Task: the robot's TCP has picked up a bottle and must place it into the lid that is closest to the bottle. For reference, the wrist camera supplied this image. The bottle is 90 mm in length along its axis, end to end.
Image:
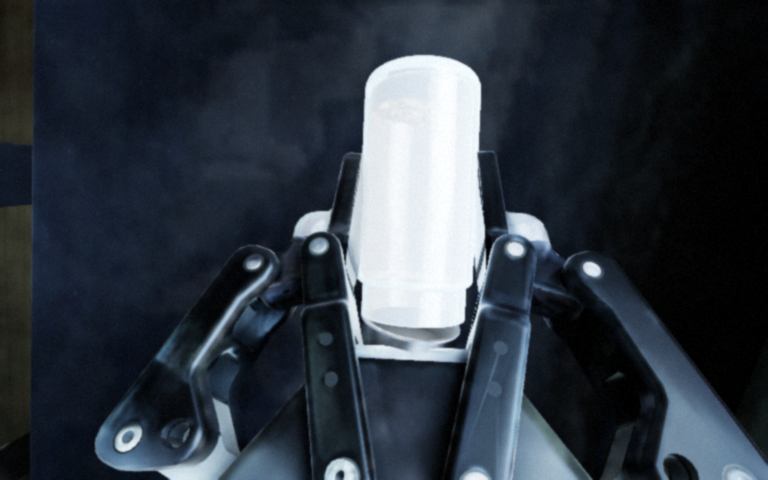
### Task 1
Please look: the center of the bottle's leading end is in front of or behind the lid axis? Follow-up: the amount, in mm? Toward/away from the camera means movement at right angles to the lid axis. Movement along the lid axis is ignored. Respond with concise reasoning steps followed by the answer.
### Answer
Leading end at (412, 315), lid at (410, 318)
Gap along the axis ≈ 10.2 mm
Pushed straight in, it lands at (407, 340)
Its miss has a component of 22.2 px toward the viewer
Scale that way ≈ 0.98 px/mm
Offset = 22.2 / 0.98 = 22.7 mm
=> in front, 22.7 mm

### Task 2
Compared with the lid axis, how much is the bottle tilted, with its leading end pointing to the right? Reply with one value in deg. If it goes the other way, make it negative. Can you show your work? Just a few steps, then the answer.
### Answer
Leading end at (412, 315)
50 mm back along its center line: (417, 183)
If it were straight, that would be at (435, 183)
The difference has a component of 17.9 px to the left
At about 2.76 px/mm, that's 17.9 / 2.76 = 6.5 mm
Its tail end leans asin(6.5 / 50) = 7° that way, so its leading end points to the right
=> 7

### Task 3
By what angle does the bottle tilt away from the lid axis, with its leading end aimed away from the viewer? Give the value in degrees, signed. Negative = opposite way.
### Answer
-9

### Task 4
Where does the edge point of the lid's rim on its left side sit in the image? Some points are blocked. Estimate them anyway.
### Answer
(365, 309)

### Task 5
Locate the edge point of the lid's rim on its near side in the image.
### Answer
(406, 338)

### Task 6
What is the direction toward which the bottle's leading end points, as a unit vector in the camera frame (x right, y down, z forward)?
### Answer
[-0.04, 1.00, 0.01]

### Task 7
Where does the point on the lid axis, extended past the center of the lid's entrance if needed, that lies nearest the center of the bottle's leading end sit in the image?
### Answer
(414, 296)
